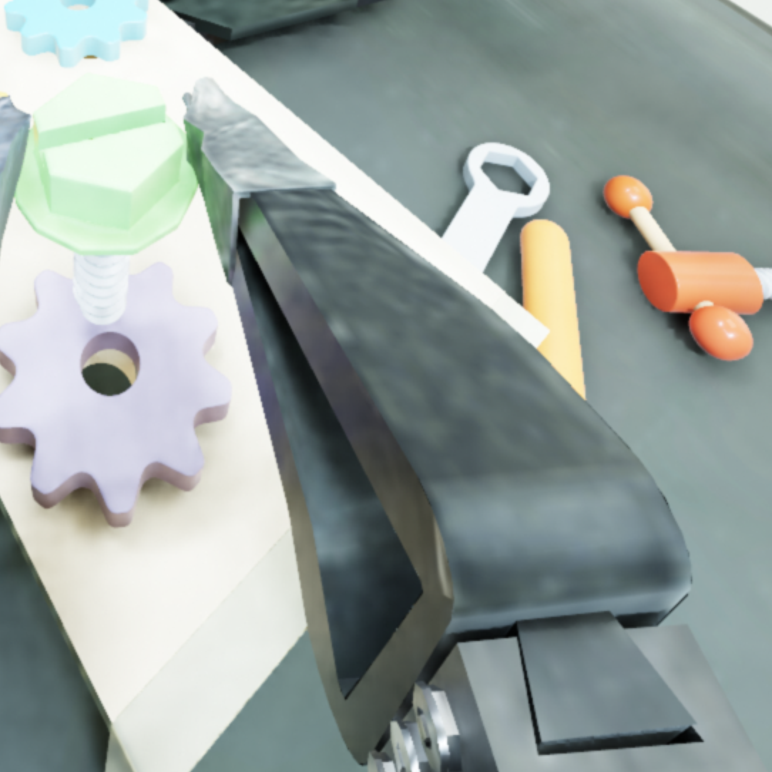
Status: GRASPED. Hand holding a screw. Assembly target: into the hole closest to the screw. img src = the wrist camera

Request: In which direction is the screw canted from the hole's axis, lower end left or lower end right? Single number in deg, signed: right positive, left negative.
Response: -1
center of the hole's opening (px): (110, 362)
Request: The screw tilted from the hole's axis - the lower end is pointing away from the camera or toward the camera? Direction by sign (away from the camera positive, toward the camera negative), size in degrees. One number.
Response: 0
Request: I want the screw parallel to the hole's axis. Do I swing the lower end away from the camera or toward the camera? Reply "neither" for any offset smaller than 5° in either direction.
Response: neither
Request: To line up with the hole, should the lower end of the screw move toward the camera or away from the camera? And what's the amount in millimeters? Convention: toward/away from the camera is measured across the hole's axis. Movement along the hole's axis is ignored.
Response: 9.0 mm toward
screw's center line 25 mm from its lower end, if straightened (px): (102, 237)
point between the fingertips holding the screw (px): (105, 102)
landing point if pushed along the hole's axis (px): (102, 321)
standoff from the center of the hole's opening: 9.1 mm
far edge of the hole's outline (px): (110, 331)
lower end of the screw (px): (102, 301)
